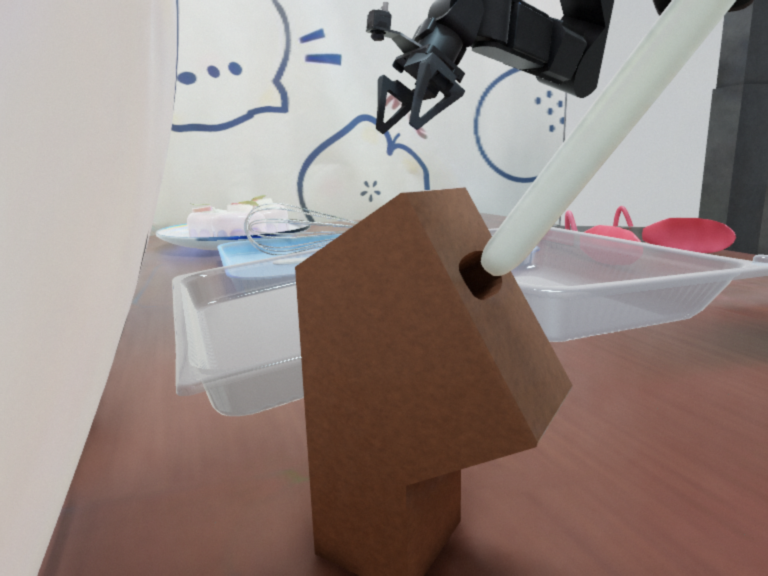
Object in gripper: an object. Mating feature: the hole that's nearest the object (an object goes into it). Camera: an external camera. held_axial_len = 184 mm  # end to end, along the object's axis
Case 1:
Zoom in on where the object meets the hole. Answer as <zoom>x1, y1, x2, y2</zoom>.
<zoom>388, 60, 768, 440</zoom>
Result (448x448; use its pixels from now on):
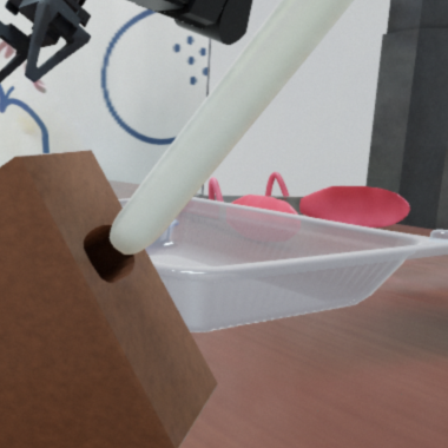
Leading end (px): (121, 248)
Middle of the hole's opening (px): (110, 252)
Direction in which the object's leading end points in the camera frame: [-0.47, 0.72, 0.51]
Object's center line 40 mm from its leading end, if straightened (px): (336, 135)
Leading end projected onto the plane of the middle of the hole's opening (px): (107, 255)

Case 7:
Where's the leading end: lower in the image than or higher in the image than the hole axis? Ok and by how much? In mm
0 mm

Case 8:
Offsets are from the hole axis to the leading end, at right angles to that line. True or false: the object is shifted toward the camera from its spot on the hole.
True

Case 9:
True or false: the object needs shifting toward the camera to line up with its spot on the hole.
False

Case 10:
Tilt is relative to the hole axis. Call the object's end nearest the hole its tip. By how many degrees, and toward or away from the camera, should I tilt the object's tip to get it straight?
2.3 degrees, toward the camera.

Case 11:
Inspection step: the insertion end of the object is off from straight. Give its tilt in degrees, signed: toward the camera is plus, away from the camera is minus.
-2.3°

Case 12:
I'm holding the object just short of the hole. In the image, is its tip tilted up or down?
Down

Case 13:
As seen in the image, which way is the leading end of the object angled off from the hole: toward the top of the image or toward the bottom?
bottom
